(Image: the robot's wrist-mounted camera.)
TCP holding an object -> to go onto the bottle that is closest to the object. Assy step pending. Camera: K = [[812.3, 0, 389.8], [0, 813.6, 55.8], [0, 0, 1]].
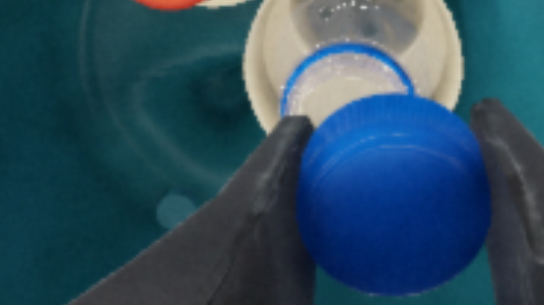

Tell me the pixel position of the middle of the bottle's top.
(347, 128)
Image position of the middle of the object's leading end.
(392, 177)
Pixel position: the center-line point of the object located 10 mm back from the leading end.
(394, 209)
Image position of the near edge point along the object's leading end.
(394, 92)
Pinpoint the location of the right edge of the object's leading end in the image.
(485, 178)
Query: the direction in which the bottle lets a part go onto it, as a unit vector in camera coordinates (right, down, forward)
[-0.02, -0.20, 0.98]
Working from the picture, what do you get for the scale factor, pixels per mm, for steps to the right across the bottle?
4.8
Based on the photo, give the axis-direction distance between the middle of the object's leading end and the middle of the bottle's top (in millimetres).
35.8
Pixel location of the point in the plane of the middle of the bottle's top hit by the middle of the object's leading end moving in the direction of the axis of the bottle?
(387, 118)
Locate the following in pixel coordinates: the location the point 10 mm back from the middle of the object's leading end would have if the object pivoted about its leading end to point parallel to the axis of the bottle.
(394, 200)
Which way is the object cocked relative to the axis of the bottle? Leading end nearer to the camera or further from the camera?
Nearer
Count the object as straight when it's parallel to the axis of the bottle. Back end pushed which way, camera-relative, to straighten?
Toward the camera.
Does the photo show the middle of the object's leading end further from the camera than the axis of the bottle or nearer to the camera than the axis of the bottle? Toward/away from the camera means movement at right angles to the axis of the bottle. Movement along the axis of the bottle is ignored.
Nearer
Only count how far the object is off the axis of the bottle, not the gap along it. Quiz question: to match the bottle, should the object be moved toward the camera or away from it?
Away from it
